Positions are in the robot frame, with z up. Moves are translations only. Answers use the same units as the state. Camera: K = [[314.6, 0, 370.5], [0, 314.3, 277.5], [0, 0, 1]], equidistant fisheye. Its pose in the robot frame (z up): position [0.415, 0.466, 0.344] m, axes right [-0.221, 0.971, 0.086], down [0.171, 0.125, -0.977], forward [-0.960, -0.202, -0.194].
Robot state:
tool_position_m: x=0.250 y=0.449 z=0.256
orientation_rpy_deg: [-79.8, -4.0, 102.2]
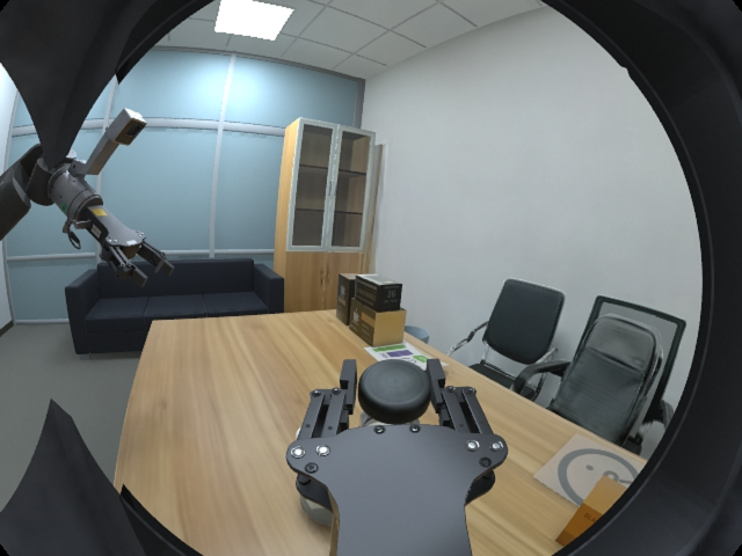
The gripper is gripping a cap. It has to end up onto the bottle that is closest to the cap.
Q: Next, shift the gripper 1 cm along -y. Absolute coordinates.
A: x=0.250 y=0.439 z=0.256
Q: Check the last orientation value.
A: [-79.8, -4.0, 102.2]
